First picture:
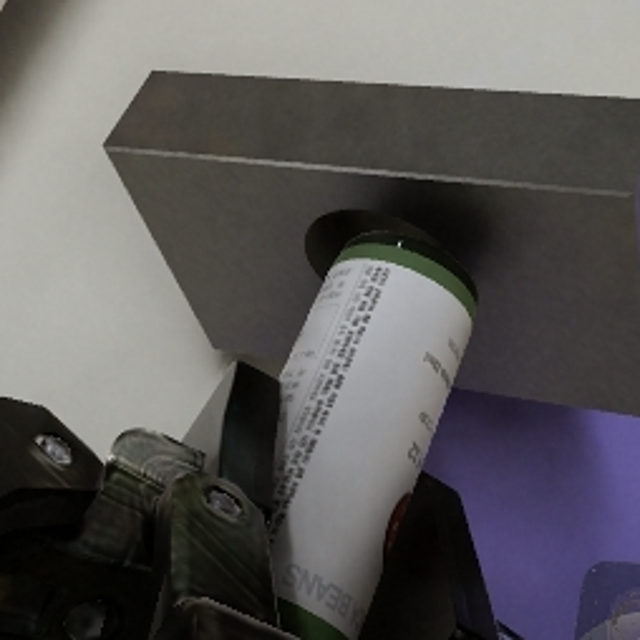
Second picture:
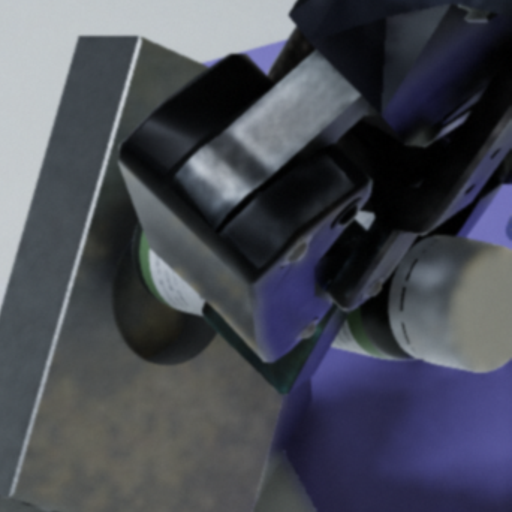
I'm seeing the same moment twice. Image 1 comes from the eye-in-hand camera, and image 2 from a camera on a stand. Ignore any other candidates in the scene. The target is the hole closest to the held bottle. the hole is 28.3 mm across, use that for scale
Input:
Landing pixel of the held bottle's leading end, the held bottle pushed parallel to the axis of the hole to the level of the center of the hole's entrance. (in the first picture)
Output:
(421, 249)
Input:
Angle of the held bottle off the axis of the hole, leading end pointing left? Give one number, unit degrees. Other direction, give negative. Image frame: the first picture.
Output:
-1
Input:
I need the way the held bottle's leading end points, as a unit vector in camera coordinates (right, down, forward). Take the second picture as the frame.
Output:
[-0.62, -0.14, 0.78]
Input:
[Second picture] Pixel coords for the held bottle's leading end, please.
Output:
(173, 243)
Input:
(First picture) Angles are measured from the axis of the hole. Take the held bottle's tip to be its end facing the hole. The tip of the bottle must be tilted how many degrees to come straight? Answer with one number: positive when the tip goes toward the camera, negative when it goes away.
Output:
-5°
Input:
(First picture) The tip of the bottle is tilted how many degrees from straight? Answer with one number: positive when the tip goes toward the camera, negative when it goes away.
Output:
+5°
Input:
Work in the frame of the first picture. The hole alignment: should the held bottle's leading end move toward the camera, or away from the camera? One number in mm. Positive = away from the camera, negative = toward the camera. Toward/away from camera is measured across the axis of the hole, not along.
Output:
8.8
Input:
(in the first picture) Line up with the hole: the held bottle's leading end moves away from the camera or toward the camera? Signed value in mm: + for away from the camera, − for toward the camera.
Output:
8.8
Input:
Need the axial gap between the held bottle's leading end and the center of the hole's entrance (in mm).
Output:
4.3 mm
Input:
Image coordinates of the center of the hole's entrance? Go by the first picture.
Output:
(383, 267)
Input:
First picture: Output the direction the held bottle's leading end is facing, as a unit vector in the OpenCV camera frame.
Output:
[0.35, -0.79, 0.51]
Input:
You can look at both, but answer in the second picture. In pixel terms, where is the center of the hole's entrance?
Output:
(171, 291)
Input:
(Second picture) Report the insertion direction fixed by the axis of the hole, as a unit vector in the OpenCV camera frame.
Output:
[-0.57, -0.06, 0.82]
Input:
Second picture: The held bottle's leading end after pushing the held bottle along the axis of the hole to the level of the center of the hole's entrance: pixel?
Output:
(159, 241)
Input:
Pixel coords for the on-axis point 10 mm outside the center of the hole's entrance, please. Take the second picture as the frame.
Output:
(204, 295)
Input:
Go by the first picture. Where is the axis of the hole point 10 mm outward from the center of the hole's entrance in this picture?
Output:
(363, 314)
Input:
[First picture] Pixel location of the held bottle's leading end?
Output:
(413, 270)
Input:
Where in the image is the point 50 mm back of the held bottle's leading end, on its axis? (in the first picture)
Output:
(289, 566)
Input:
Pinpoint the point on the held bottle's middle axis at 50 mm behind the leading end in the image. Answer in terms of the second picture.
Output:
(365, 283)
